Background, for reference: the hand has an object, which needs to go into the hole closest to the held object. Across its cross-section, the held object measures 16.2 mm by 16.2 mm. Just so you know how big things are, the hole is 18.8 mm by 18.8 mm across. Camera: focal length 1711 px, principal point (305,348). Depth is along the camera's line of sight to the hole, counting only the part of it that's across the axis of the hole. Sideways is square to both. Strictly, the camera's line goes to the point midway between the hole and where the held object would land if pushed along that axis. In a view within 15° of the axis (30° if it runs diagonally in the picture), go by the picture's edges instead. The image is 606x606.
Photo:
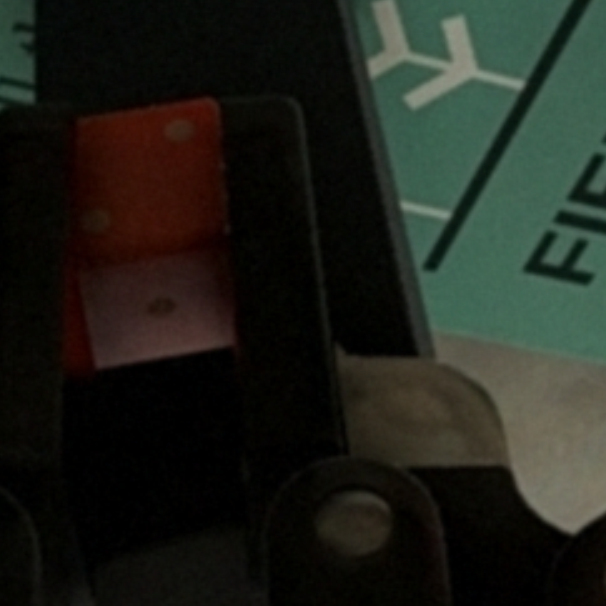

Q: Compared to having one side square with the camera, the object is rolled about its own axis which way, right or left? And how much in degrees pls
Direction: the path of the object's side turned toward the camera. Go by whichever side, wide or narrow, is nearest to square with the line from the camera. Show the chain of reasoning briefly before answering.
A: Across its leading end, its midline runs from (67,308) to (241,277)
Square to the camera, that would run from (66,305) to (241,281)
So it's rolled about 3° right
So: Right, 3°
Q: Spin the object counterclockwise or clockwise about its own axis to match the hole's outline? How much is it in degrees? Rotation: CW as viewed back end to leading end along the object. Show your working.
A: Across its leading end, its midline runs from (67,308) to (241,277)
Matched to the hole, that would run from (66,303) to (242,282)
So it's rolled about 4° counterclockwise
So: Clockwise, 4°
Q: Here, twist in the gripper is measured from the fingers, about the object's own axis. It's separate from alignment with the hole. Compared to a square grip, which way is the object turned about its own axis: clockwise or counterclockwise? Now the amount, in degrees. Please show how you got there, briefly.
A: Across its leading end, its midline runs from (67,308) to (241,277)
Square in the fingers, that would run from (66,298) to (242,287)
So it's rolled about 8° counterclockwise
So: Counterclockwise, 8°
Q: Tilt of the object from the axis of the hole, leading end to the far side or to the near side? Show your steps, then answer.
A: Leading end at (154,293)
10 mm back along its center line: (144,222)
If it were straight, that would be at (117,214)
The difference has a component of 15.3 px to the near side
At about 7.19 px/mm, that's 15.3 / 7.19 = 2.1 mm
Its back end leans asin(2.1 / 10) = 12° that way, so its leading end points to the far side
So: Far side
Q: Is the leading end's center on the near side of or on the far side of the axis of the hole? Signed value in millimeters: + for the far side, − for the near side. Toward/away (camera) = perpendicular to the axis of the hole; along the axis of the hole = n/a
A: 0.2
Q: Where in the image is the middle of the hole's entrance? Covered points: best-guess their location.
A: (193,367)
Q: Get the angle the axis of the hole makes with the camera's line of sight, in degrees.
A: 46°
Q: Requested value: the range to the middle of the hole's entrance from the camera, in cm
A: 16.3 cm
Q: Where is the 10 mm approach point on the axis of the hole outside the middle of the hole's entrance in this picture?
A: (159,295)
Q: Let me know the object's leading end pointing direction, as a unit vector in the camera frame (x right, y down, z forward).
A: [0.01, 0.58, 0.81]
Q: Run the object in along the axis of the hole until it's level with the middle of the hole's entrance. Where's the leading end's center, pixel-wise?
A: (190,367)
